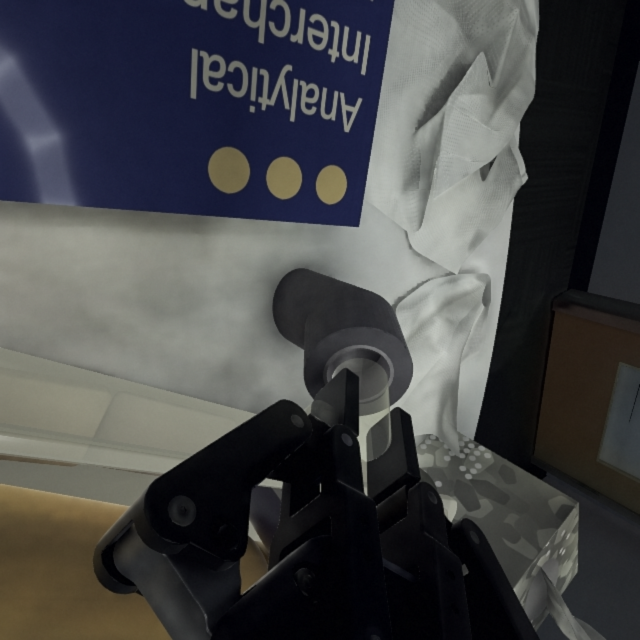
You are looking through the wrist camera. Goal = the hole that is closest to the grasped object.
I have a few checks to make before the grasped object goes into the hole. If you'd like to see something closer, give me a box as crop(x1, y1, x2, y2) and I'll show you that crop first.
crop(290, 320, 440, 470)
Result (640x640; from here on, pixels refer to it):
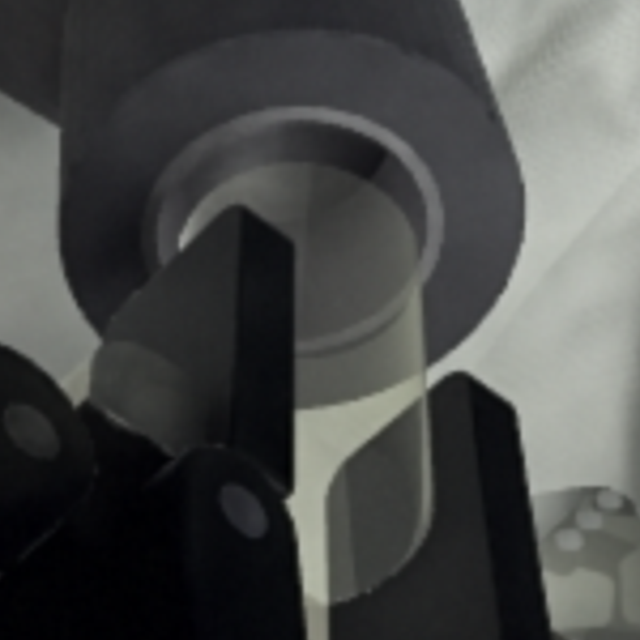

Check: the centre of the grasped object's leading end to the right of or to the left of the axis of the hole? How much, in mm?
Right, 0.1 mm
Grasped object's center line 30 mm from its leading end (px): (295, 451)
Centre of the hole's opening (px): (292, 234)
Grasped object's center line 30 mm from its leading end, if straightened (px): (328, 455)

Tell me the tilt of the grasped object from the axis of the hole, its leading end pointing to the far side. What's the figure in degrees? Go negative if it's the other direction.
2

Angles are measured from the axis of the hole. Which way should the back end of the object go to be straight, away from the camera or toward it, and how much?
Away from the camera, 2 degrees.
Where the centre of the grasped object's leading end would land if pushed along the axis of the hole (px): (293, 237)
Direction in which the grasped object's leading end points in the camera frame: [0.09, -0.47, 0.88]
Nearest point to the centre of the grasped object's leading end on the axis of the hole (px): (296, 260)
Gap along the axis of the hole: 4.8 mm
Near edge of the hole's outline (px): (274, 121)
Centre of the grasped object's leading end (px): (298, 263)
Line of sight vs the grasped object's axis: 36 deg

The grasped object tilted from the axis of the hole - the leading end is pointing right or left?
Right

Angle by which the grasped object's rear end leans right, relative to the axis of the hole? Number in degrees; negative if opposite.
-6
